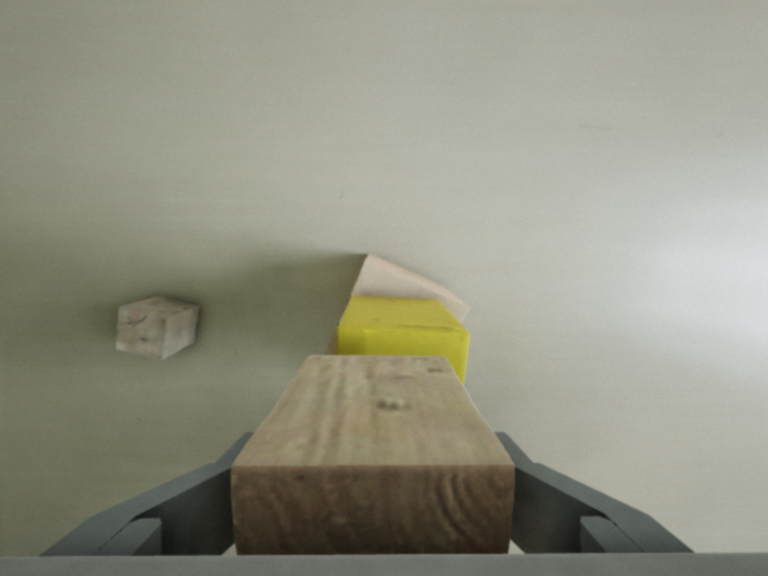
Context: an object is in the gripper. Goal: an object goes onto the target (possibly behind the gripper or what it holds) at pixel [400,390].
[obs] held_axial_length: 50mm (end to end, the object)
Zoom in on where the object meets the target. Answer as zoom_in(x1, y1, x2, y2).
zoom_in(190, 146, 620, 576)
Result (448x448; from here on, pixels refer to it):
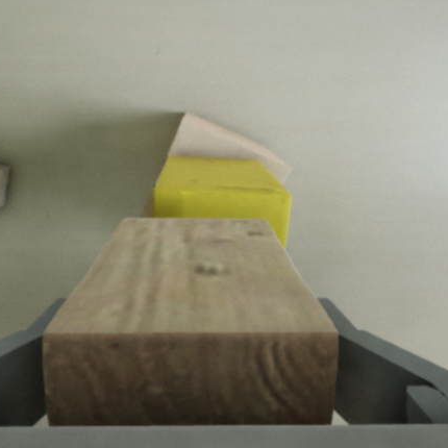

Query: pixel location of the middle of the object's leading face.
(194, 282)

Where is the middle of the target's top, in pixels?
(218, 254)

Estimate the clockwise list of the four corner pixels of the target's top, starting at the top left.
(152, 188), (293, 194), (278, 313), (150, 309)

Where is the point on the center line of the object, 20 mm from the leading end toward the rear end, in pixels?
(193, 326)

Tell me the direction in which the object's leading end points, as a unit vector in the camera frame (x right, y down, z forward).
[-0.02, -0.12, 0.99]

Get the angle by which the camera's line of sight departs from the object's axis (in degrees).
34

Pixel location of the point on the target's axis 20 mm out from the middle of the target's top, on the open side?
(223, 286)

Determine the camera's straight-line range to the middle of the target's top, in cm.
12.8 cm

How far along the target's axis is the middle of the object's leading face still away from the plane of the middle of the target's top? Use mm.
21.5 mm

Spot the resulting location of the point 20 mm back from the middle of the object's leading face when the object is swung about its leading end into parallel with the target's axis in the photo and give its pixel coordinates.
(193, 330)

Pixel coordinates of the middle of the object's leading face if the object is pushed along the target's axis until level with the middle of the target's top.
(195, 249)

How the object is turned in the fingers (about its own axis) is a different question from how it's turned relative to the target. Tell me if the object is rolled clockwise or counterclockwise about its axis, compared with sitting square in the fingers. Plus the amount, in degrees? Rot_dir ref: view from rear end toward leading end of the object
0°

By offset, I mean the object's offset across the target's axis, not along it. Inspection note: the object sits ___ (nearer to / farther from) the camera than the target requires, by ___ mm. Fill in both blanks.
Nearer to, 3.5 mm

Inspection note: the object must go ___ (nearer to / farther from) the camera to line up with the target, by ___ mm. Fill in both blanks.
Farther from, 3.5 mm

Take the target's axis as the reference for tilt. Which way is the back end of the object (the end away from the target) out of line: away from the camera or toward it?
Toward it

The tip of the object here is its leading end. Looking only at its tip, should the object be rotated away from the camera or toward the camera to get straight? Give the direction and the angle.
Toward the camera, 4°

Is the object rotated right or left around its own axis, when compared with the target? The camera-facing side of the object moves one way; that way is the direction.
left

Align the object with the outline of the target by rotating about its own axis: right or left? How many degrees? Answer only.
2° right

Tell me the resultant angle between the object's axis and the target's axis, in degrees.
4
